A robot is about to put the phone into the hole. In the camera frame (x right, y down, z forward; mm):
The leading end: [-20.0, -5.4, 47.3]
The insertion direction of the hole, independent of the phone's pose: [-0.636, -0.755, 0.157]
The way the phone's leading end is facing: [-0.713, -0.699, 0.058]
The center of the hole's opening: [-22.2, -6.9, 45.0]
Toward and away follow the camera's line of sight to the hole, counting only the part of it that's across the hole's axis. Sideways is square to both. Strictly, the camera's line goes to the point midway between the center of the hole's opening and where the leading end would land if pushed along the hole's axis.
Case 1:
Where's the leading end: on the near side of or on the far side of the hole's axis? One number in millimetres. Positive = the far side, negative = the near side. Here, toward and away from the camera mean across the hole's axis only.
2.4
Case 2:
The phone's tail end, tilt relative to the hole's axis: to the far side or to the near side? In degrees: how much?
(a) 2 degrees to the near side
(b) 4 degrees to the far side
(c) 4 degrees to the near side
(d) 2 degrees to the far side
b
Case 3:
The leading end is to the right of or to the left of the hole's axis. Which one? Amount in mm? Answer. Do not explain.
1.4 mm right
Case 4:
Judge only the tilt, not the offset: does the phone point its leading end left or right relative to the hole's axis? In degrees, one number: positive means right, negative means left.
-7
